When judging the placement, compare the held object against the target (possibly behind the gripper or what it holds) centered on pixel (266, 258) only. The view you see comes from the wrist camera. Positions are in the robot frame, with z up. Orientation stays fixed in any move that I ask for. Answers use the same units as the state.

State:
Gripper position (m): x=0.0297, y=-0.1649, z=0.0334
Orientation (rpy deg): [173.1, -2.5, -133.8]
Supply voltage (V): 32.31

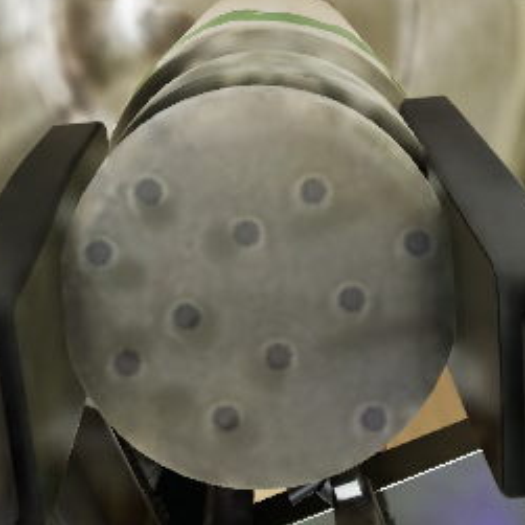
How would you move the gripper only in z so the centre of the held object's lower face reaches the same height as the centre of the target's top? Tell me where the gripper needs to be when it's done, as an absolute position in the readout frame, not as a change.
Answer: x=0.0297, y=-0.1649, z=0.0307
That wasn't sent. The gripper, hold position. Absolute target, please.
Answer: x=0.0297, y=-0.1649, z=0.0334
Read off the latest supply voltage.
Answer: 32.31 V
